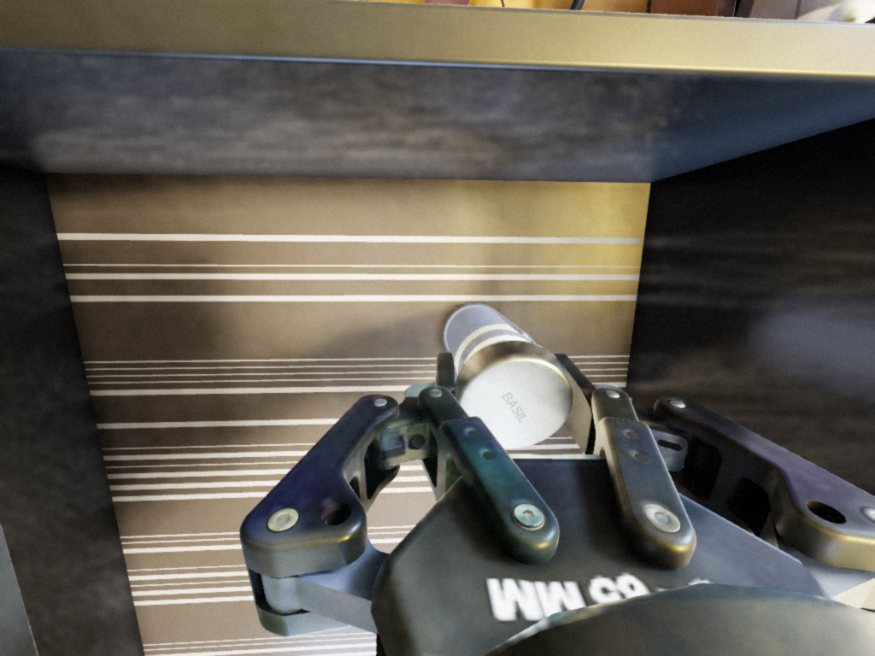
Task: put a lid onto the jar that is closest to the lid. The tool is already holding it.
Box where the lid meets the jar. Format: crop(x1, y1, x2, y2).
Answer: crop(400, 270, 580, 450)
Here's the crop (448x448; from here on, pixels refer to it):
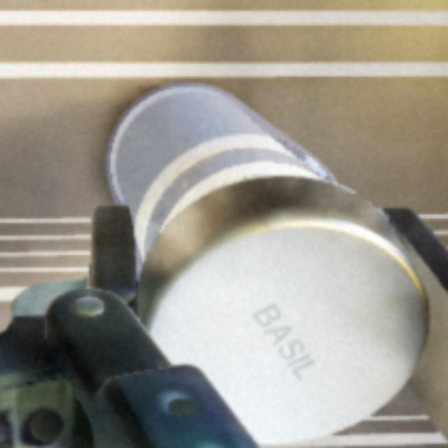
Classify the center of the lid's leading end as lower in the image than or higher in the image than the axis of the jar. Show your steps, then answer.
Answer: Leading end at (269, 289), jar at (244, 246)
Gap along the axis ≈ 24.2 mm
Pushed straight on, it lands at (238, 243)
Its miss has a component of 3.5 px toward the top of the picture
Scale that way ≈ 4.9 px/mm
Offset = 3.5 / 4.9 = 0.7 mm
Final answer: Higher
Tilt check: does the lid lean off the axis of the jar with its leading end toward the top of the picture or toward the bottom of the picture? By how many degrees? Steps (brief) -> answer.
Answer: Leading end at (269, 289)
10 mm back along its center line: (282, 326)
If it were straight, that would be at (285, 312)
The difference has a component of 15.4 px toward the bottom of the picture
At about 5.93 px/mm, that's 15.4 / 5.93 = 2.6 mm
Its tail end leans asin(2.6 / 10) = 15° that way, so its leading end points toward the top of the picture
Final answer: Up, 15°
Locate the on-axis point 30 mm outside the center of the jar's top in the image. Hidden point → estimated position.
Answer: (285, 306)
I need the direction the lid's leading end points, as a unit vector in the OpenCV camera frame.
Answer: [-0.02, -0.46, 0.89]
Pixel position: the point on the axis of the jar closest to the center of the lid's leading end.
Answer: (276, 292)
